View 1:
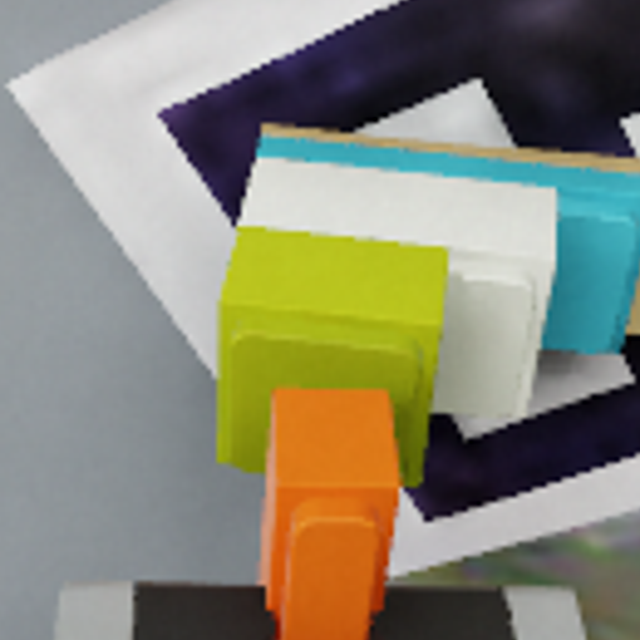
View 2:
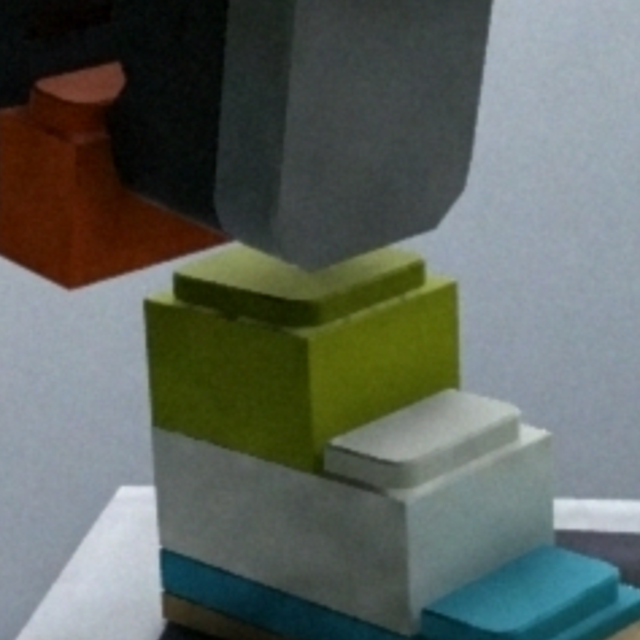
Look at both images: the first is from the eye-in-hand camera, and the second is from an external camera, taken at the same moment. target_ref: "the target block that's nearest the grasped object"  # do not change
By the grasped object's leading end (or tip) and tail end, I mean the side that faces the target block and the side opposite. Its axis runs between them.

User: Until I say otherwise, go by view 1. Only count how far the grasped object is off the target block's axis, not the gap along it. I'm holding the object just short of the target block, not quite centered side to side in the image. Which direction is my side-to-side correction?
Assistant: Leftward.
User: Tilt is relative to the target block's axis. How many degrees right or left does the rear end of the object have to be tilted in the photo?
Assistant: 9.2° left.
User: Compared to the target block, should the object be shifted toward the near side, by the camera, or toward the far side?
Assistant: Toward the near side, 9 mm.
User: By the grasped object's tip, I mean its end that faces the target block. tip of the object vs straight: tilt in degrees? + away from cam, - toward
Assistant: +1.5°
